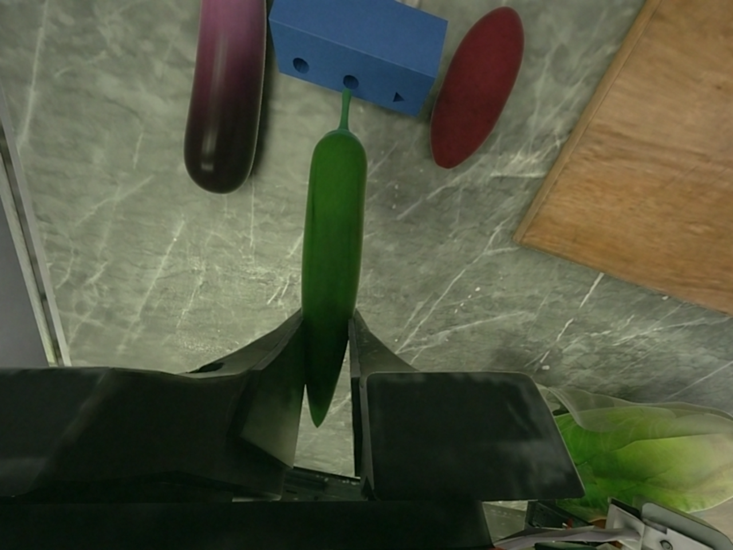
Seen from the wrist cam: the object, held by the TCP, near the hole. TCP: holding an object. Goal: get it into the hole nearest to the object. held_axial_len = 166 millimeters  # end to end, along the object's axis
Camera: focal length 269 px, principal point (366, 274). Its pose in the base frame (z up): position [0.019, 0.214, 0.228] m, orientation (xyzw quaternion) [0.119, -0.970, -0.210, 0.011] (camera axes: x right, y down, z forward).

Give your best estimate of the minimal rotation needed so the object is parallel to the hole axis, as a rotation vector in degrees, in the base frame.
[1, 5, -7]
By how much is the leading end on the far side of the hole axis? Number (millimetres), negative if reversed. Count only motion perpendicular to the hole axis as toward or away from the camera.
-3.7
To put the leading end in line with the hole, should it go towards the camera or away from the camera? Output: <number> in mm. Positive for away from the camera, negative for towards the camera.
3.7
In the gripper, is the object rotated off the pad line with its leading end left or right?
Right
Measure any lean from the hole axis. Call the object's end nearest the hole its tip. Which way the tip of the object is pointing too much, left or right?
It points too much to the left.
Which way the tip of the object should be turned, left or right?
It should be turned to the right.
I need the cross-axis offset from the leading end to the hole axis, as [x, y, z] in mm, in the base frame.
[-0.1, 2.0, -3.2]
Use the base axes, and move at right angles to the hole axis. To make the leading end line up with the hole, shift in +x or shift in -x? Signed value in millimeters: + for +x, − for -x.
-0.1
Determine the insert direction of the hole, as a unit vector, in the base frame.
[0.00, -0.85, -0.53]
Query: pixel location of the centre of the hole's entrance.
(350, 82)
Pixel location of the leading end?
(347, 91)
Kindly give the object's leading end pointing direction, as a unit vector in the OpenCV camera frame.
[0.07, -0.99, 0.10]
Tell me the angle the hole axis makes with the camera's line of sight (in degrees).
49°
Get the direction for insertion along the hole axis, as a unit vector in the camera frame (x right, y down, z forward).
[0.21, -0.97, 0.13]
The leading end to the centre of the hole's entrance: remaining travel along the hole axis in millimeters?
8.6 mm
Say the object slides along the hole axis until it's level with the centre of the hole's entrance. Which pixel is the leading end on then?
(350, 76)
